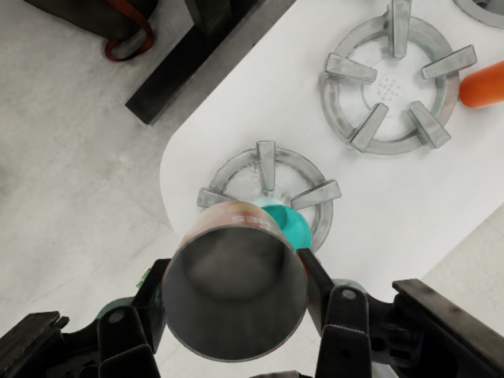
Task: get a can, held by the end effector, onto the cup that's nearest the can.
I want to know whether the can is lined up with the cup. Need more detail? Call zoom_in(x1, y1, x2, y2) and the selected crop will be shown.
zoom_in(130, 78, 430, 378)
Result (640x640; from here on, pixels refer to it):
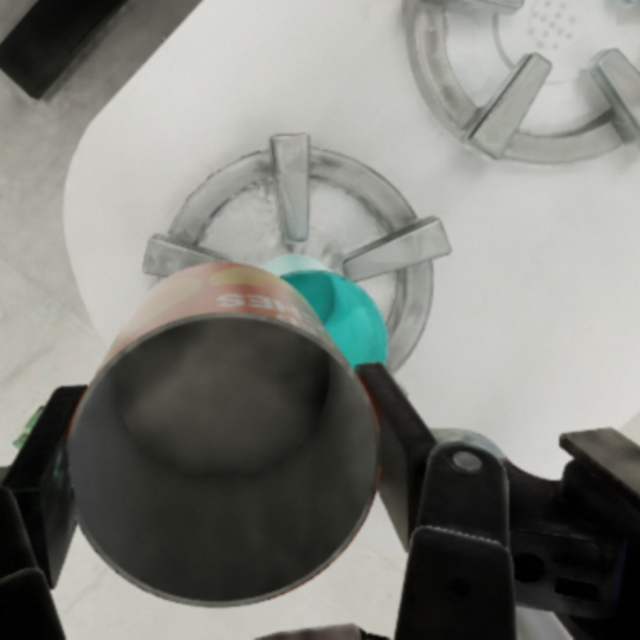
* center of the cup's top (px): (311, 347)
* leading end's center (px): (223, 366)
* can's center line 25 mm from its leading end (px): (224, 402)
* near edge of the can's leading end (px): (212, 262)
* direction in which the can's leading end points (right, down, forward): [-0.08, -0.14, 0.99]
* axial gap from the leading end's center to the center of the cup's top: 0.003 m
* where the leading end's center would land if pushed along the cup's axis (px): (223, 362)
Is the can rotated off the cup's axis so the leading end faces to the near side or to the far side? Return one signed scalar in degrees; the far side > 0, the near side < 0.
-1
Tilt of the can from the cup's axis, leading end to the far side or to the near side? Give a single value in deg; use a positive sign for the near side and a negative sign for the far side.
1
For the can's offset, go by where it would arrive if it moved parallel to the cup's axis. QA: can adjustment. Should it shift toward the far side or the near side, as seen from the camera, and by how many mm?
Near side, 2 mm
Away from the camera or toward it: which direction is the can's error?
Away from the camera.
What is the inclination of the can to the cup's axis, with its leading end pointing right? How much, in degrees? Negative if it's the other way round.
-4
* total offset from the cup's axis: 0.028 m
